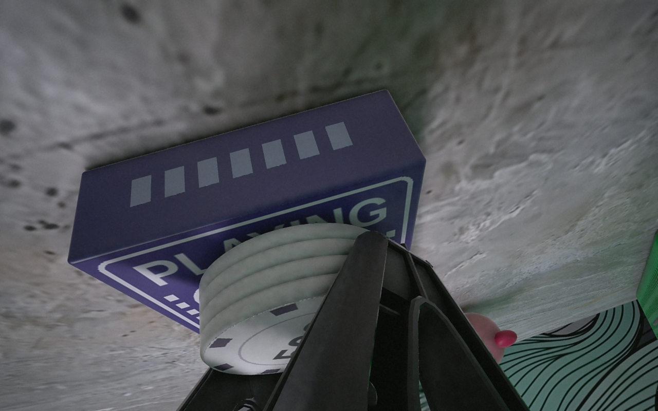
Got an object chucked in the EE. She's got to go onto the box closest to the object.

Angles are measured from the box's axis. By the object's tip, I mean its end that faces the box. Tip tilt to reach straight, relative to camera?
3.2° toward the camera.
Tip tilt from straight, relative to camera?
3.2° away from the camera.
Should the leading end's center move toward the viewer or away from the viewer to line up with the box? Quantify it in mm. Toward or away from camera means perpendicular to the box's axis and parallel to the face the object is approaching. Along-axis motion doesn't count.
away, 21 mm
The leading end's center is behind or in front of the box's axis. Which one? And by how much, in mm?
in front, 21 mm
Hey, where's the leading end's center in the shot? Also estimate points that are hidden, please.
[298, 277]
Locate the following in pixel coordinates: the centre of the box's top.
[301, 298]
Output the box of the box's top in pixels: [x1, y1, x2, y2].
[62, 159, 430, 360]
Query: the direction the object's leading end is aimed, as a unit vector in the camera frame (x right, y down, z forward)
[-0.23, -0.77, 0.59]
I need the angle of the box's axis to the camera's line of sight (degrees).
70.0°
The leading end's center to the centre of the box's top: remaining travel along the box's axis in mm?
3 mm
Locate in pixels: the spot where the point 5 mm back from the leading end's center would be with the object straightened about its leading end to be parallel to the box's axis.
[303, 300]
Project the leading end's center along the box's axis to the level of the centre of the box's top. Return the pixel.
[295, 265]
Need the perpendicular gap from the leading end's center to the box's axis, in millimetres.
21 mm
